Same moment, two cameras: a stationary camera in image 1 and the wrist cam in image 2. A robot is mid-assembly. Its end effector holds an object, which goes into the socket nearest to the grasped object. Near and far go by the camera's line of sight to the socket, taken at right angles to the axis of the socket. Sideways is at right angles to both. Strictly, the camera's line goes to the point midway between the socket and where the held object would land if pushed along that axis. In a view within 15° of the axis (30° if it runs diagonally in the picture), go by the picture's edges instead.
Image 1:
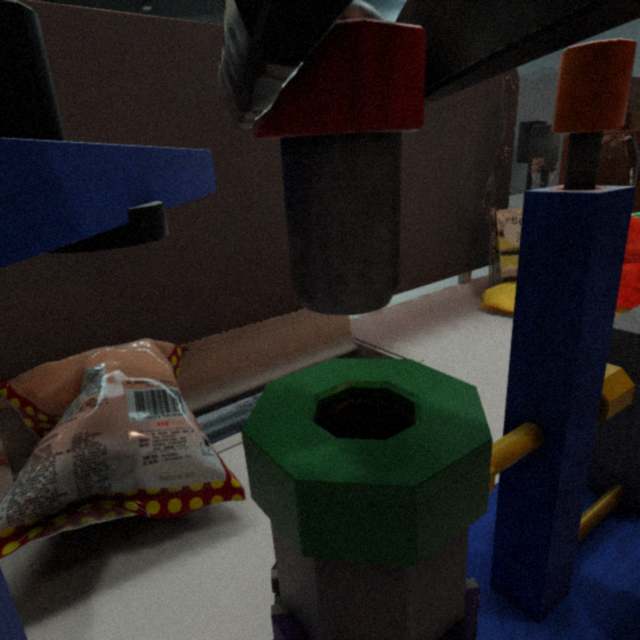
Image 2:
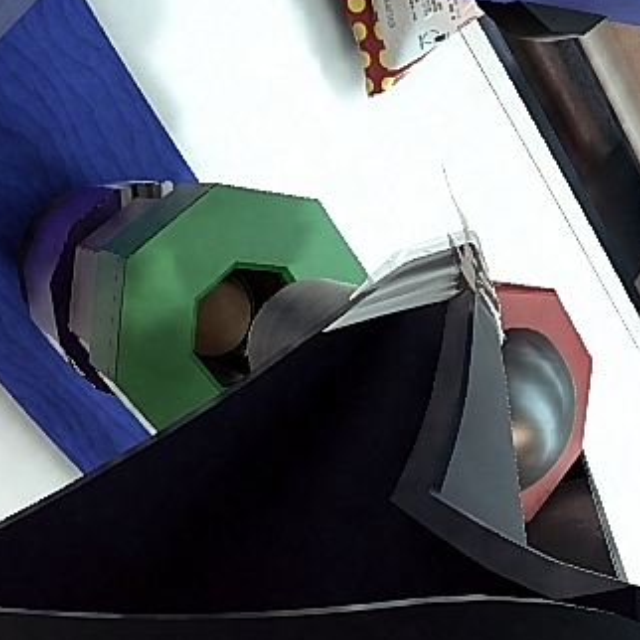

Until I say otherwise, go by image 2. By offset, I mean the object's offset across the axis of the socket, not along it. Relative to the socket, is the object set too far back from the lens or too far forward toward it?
Too far forward toward the lens, 8.3 mm.
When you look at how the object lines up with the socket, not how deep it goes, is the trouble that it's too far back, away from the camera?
No
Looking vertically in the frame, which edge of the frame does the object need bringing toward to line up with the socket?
The bottom edge
